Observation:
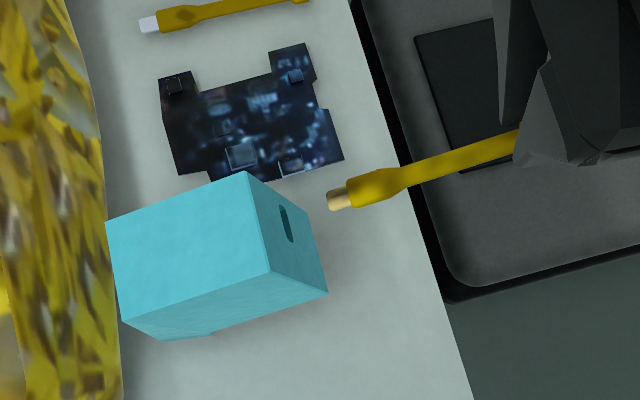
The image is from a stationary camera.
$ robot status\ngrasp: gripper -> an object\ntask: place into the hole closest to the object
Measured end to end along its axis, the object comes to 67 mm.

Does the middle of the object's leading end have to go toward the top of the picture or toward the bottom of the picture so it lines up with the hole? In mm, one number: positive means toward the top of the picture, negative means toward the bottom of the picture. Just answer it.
-1.9
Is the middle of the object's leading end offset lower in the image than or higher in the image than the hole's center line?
Higher
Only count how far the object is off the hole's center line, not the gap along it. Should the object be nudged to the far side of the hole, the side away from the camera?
No
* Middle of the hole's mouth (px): (286, 223)
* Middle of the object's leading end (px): (328, 202)
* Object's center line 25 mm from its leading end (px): (406, 176)
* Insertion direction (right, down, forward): [-0.92, 0.32, 0.21]
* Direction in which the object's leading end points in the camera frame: [-0.93, 0.30, 0.22]
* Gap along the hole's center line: 12.3 mm
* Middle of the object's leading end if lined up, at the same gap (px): (324, 209)
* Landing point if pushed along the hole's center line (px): (290, 215)
